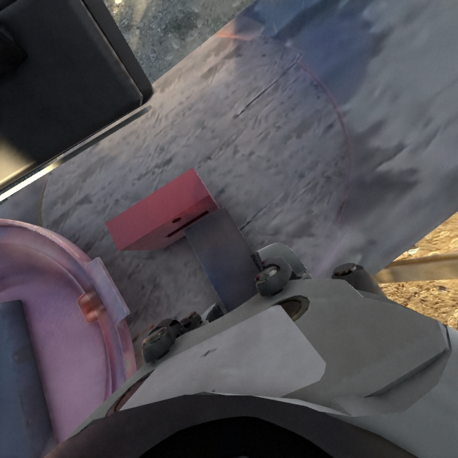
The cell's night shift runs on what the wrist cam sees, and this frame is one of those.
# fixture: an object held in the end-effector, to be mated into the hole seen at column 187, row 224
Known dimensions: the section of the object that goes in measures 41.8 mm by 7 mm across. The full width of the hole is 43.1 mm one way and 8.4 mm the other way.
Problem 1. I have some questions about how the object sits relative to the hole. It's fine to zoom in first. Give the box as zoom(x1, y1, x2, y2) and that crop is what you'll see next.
zoom(90, 160, 280, 350)
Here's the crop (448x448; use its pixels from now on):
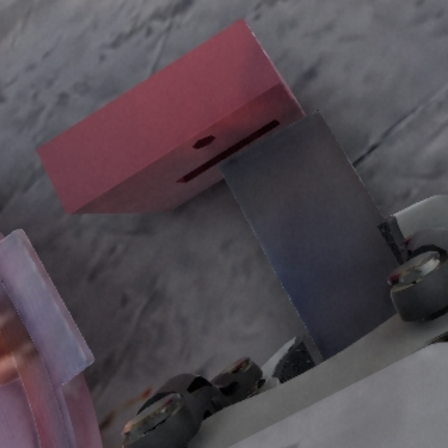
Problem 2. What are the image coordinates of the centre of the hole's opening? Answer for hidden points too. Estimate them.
[228, 152]
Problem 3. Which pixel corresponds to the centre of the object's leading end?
[268, 137]
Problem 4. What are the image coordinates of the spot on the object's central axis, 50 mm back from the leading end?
[337, 258]
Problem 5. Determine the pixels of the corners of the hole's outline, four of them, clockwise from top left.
[174, 182], [275, 118], [280, 123], [185, 183]
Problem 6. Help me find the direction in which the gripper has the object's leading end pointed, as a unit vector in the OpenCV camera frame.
[-0.50, -0.85, 0.14]
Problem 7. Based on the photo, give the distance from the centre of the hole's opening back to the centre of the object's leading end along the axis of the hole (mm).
3 mm
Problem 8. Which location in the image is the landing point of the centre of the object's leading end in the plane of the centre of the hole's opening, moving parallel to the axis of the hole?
[264, 129]
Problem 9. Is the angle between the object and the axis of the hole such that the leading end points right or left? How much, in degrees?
Right, 1 deg
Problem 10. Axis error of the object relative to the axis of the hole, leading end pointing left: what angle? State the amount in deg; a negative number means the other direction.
-1
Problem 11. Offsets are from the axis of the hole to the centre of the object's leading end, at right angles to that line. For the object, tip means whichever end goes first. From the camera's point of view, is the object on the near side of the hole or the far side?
The near side.
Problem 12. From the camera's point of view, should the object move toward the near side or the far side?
Toward the far side.
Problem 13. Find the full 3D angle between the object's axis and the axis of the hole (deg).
1 deg
